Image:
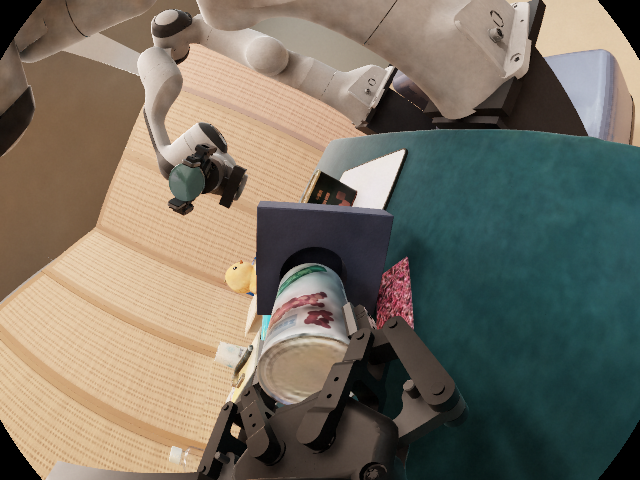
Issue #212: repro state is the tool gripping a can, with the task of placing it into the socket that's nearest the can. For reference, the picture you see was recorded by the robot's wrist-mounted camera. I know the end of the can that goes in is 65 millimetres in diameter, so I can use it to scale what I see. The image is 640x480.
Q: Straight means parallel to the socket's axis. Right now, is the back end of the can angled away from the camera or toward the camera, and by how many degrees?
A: Toward the camera, 6 degrees
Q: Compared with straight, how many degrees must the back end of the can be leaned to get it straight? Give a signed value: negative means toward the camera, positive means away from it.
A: +6°
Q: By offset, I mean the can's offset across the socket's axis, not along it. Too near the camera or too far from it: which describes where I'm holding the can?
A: Too far from it.
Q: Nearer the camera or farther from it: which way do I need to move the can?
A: Nearer the camera.
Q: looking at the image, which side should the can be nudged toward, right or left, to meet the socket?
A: right
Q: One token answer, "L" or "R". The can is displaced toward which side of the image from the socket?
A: L
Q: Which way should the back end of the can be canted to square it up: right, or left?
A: It should be canted right.
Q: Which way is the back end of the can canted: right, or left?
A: It's canted left.
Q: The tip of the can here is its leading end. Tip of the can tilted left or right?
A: Right
